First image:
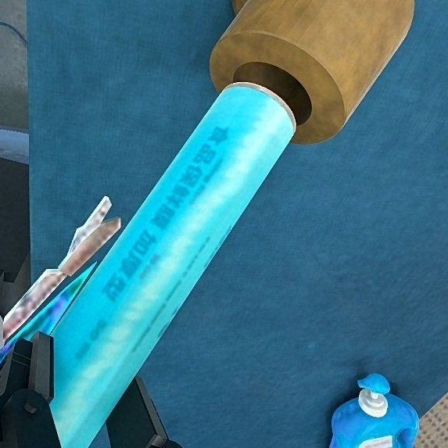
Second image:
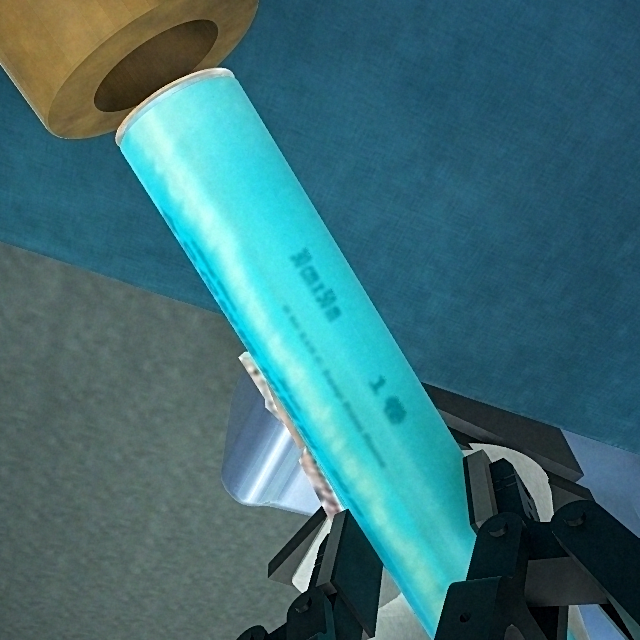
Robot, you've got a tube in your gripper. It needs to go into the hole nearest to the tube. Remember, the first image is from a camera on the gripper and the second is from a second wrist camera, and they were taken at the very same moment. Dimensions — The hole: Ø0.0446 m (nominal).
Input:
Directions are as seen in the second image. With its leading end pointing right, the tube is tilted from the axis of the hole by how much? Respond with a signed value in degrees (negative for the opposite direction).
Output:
+2

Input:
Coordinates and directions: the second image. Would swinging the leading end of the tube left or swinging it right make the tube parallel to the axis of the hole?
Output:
Left

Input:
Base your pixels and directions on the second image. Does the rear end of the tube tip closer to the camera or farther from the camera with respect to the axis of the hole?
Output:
Closer

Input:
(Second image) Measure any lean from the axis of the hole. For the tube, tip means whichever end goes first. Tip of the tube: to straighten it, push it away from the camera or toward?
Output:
Toward

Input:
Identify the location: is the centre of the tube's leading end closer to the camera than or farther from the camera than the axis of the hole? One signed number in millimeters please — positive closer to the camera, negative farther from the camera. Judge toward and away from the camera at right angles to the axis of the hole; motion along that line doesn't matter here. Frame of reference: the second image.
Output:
+1.8

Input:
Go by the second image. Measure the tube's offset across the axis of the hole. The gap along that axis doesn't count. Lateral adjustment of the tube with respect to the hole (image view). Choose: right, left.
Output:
Right

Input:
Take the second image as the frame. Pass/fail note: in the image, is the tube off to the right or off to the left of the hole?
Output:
Off to the left

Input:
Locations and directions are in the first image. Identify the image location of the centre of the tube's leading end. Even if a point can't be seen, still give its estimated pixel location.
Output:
(257, 113)

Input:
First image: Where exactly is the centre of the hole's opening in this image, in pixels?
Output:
(269, 97)

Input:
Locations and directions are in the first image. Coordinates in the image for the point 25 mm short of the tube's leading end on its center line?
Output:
(230, 152)

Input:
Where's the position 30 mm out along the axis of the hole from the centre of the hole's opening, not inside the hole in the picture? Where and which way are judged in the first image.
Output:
(236, 144)

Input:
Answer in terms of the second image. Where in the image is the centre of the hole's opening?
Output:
(157, 68)

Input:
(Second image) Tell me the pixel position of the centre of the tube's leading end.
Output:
(173, 106)

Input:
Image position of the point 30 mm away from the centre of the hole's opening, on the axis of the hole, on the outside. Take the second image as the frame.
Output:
(214, 153)

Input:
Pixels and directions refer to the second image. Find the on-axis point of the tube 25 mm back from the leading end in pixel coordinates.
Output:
(217, 177)

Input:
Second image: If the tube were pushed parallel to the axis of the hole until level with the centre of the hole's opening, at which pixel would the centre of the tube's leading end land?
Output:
(150, 71)

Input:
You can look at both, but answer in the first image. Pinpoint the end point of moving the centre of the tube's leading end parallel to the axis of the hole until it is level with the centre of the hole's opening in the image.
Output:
(271, 93)

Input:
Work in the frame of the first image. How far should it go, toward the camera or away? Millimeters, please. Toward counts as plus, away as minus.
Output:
-3.0 mm
